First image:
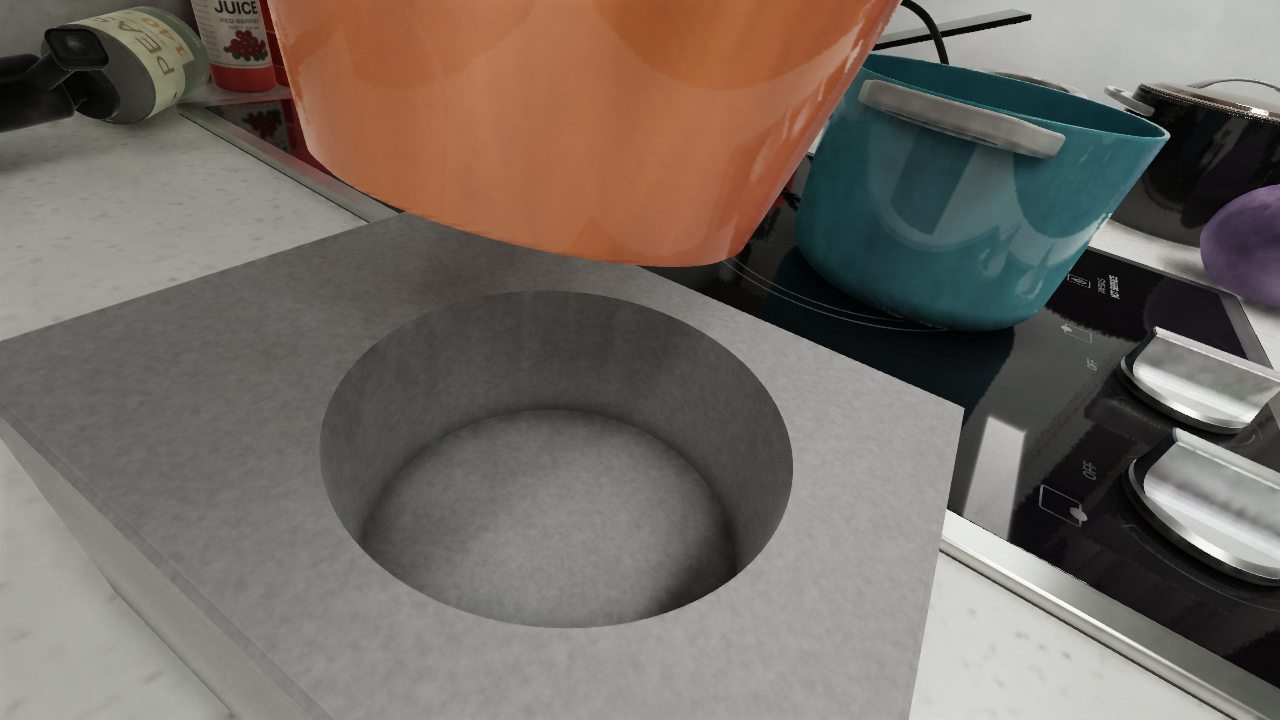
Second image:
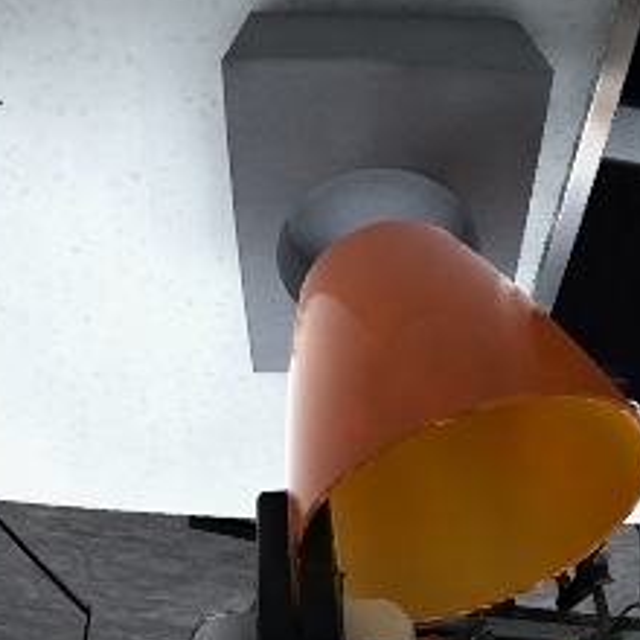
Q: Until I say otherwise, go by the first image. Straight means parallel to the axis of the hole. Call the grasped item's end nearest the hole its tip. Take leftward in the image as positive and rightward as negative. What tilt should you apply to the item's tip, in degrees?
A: -6.7°
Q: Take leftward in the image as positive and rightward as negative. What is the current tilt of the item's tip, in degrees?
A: 6.7°
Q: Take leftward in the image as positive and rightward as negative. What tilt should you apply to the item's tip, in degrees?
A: -6.7°
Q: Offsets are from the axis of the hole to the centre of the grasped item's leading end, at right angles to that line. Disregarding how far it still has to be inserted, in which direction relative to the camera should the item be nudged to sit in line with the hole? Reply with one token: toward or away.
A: toward
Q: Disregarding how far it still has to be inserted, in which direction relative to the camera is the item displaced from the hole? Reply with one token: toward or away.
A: away
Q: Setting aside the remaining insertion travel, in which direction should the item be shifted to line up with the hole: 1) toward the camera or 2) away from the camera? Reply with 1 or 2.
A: 1
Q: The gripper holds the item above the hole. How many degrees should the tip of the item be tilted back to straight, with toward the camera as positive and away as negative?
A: -10.6°
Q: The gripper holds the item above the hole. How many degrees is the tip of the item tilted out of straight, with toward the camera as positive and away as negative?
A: +10.6°
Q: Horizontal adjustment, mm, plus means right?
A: 6.2 mm
